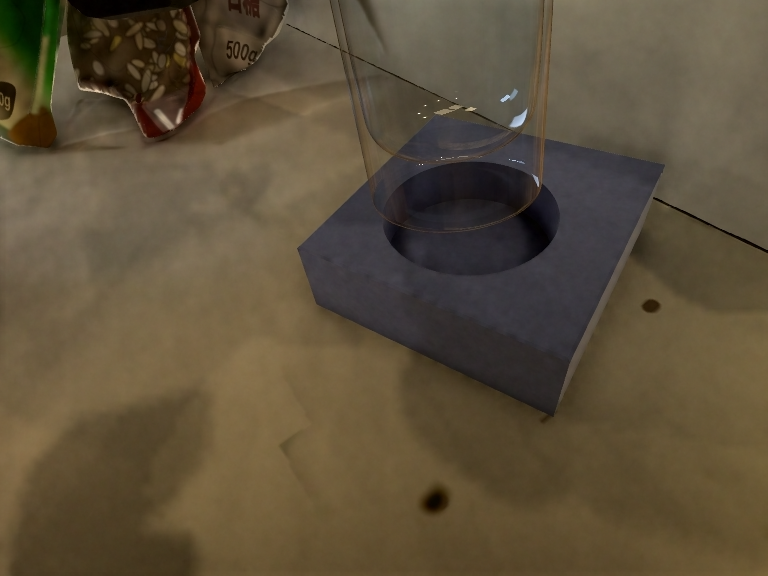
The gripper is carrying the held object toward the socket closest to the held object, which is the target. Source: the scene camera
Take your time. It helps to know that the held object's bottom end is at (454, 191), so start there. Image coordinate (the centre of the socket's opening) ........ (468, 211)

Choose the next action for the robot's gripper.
Tilt the held object's top 4° to the right and 10° nearer to the camera, pivoting on its leading end. Move the held object 4.5 mm to the right and 3.8 mm nearer to the camera. Then guide it straight in.

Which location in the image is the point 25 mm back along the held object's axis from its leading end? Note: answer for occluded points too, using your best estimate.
(448, 116)

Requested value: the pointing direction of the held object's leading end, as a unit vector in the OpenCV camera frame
[0.16, 0.79, 0.60]

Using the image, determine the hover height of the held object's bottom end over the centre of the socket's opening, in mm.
5.5

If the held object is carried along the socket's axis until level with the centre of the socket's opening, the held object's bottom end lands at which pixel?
(454, 204)

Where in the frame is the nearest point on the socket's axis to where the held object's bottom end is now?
(468, 198)
